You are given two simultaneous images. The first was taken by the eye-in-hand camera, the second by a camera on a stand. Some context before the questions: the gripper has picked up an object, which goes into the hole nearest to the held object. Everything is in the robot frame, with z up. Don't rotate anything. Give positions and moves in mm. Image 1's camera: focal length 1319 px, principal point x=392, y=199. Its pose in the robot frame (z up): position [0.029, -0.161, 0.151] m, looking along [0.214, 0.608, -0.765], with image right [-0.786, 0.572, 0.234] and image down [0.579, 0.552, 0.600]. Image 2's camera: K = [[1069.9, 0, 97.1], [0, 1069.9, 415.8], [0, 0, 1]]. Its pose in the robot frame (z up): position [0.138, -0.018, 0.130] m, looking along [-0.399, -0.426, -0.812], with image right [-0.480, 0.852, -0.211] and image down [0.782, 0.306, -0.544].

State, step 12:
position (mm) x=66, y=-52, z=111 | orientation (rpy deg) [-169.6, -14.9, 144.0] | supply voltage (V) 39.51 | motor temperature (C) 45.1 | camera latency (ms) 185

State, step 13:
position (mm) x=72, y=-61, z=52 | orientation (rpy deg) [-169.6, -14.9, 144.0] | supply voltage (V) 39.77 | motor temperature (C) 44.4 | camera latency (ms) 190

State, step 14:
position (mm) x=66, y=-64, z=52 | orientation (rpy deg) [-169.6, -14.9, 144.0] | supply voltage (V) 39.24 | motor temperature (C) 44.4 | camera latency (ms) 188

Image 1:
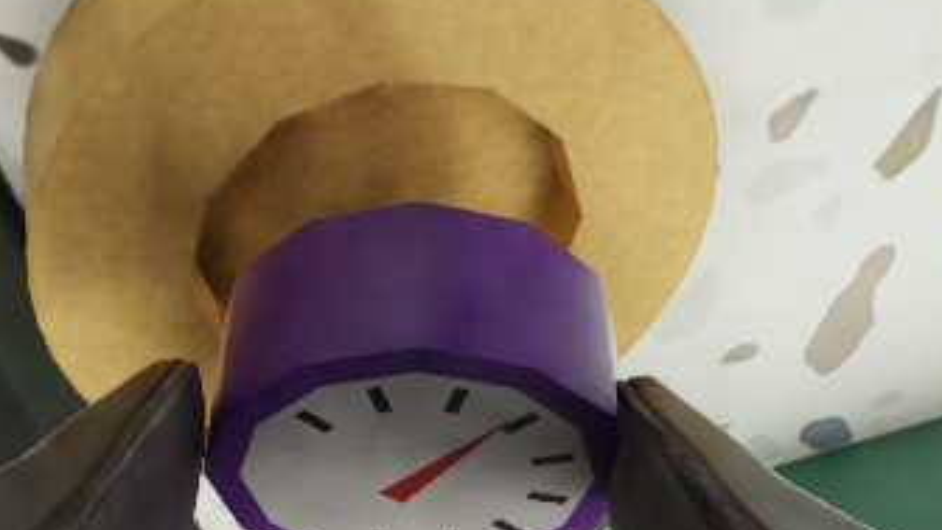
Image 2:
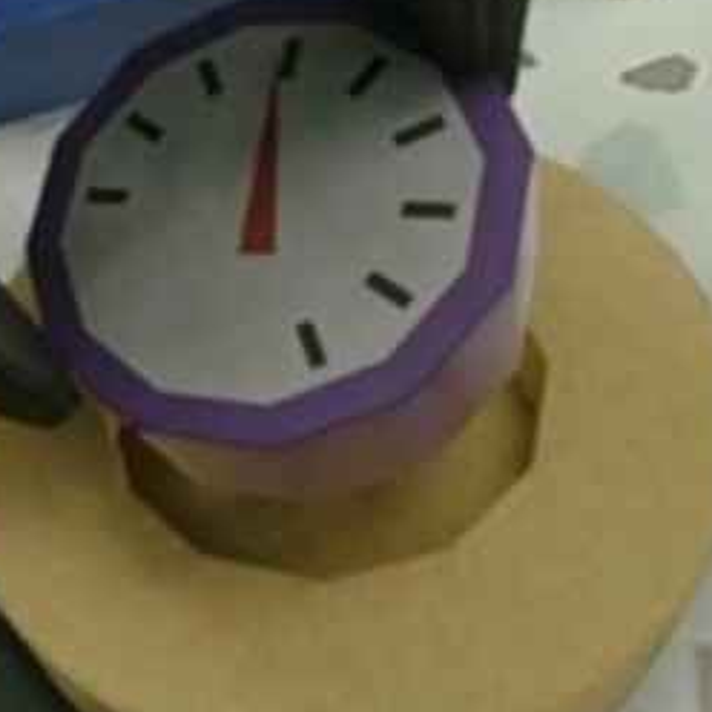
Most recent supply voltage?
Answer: 39.24 V
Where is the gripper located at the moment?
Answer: x=66, y=-64, z=52
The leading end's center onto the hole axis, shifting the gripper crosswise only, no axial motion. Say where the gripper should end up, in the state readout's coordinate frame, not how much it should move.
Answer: x=66, y=-63, z=52
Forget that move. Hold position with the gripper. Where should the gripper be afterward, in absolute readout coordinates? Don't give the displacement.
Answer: x=66, y=-64, z=52
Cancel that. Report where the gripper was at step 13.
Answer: x=72, y=-61, z=52
